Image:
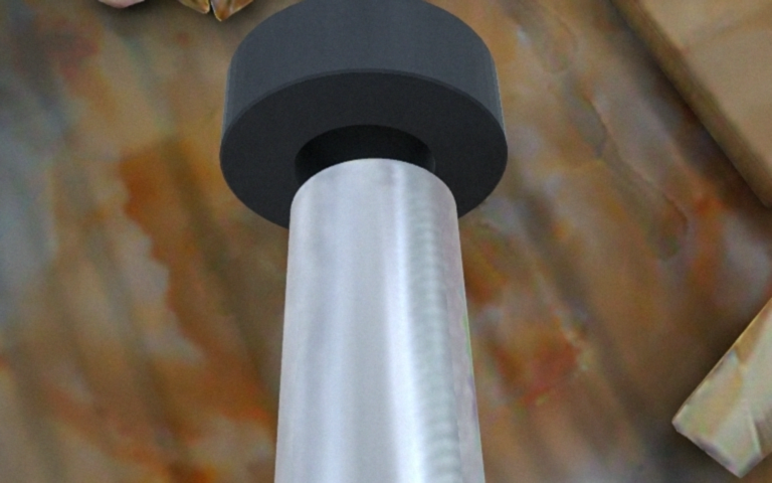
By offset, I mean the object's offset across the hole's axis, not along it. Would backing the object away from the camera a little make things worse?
No

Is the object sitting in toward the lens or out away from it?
in

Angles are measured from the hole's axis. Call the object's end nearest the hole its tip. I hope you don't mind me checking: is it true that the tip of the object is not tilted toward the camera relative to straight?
Yes

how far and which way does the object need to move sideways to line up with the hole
2.2 mm left
